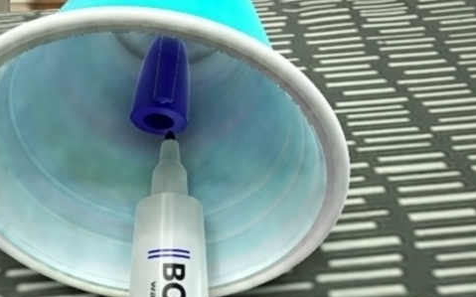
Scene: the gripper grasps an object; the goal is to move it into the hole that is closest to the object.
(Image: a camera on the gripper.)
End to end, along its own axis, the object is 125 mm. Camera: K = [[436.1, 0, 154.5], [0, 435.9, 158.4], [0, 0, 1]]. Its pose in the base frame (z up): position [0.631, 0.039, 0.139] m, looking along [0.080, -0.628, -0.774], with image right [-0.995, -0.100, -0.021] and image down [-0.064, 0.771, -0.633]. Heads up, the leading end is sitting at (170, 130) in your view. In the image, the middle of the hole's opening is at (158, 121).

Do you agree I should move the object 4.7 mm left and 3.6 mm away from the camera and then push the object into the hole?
No. Tilt the object's tail end 3° left and 10° away from the camera, pivoting on its leading end. Then make that move, and push it straight in.
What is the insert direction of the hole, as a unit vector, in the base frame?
[0.00, -1.00, 0.03]
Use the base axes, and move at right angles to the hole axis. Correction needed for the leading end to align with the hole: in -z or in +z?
-z
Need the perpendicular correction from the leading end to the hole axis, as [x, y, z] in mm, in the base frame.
[5.0, -0.1, -3.2]
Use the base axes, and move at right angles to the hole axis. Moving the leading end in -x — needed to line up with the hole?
no
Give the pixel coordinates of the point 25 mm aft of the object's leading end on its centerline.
(169, 178)
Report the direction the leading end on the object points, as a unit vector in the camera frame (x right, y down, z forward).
[0.03, -0.67, 0.74]
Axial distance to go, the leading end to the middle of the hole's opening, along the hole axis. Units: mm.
7.4 mm
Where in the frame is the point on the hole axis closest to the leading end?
(156, 135)
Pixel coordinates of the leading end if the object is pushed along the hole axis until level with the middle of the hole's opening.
(171, 116)
